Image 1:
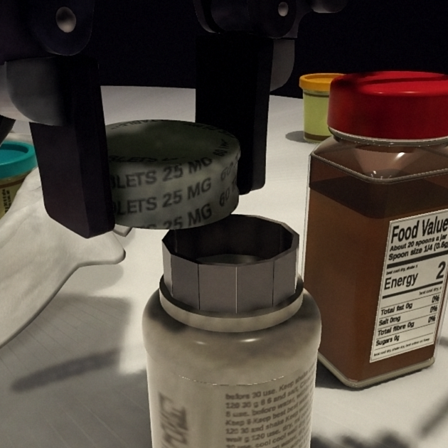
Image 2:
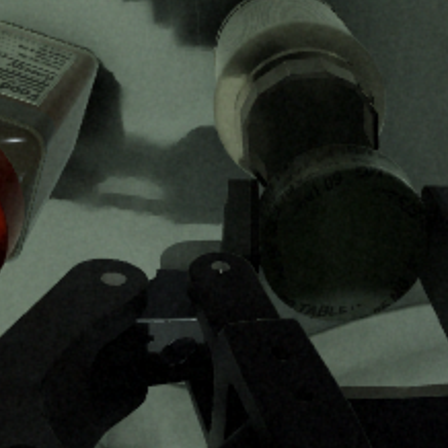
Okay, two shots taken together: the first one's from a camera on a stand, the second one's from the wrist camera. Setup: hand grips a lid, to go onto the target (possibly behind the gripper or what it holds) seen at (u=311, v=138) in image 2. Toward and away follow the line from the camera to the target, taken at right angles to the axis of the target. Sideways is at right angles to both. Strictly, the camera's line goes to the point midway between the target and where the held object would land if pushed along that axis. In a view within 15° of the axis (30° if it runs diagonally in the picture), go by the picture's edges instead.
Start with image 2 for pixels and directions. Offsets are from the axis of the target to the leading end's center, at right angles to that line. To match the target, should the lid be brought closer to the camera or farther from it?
Closer
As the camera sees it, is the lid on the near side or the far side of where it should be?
the far side
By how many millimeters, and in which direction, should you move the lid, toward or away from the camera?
19.8 mm toward the camera
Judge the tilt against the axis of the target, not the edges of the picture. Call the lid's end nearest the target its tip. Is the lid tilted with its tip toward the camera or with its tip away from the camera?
It's tilted 3.5° with its tip away from the camera.
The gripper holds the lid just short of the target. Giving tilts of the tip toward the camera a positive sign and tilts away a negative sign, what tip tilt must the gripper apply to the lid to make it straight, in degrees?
+3.5°
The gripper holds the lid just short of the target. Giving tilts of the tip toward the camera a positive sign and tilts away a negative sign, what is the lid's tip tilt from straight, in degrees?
-3.5°
